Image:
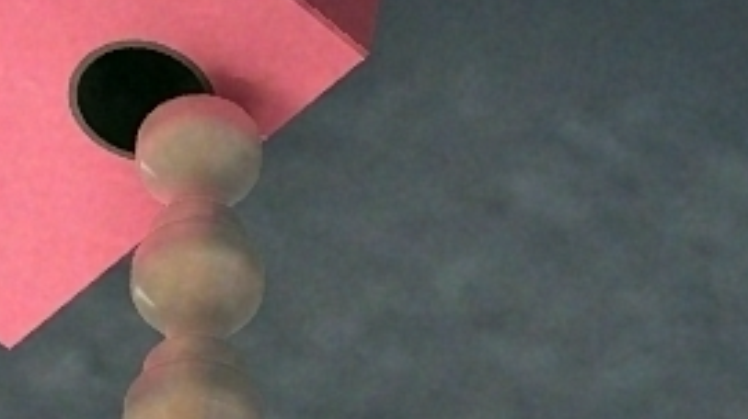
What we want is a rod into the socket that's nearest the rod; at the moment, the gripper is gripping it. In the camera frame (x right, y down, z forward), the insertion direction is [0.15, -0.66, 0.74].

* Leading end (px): (199, 137)
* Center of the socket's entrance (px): (142, 102)
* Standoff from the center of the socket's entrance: 3.6 mm
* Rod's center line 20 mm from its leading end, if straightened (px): (160, 288)
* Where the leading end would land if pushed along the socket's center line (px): (205, 112)
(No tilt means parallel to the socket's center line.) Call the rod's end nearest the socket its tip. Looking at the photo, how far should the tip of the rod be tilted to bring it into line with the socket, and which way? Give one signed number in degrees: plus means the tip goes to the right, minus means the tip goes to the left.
8°
